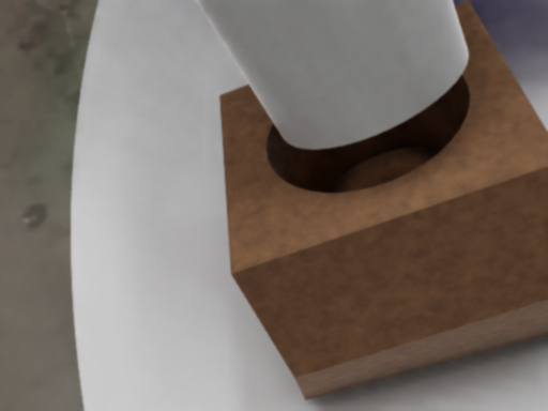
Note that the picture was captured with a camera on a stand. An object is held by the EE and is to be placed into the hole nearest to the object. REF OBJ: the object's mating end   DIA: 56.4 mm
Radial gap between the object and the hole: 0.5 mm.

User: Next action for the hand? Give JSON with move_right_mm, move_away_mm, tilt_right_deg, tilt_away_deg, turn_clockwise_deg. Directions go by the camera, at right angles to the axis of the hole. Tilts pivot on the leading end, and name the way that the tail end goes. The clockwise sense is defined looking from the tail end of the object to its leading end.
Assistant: {"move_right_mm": -4.3, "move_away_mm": 6.0, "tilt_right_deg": 4, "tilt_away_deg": -11, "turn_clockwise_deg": 0}

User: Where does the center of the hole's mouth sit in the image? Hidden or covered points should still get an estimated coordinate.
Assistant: (364, 118)

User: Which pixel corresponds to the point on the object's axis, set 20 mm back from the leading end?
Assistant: (339, 21)

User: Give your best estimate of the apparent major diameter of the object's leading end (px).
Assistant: 206 px

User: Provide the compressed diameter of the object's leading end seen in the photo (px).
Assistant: 78 px

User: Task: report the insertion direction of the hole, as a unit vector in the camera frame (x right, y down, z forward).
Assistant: [0.36, 0.69, 0.63]

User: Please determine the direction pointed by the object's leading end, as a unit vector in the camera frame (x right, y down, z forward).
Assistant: [0.44, 0.77, 0.45]

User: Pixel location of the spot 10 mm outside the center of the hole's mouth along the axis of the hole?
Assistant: (353, 89)

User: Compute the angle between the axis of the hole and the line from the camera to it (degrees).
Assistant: 54°

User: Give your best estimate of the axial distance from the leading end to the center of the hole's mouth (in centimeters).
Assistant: 1.19 cm

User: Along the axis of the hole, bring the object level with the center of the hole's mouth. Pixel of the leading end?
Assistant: (383, 124)

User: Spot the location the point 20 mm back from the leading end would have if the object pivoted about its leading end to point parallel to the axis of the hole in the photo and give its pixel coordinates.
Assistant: (347, 25)
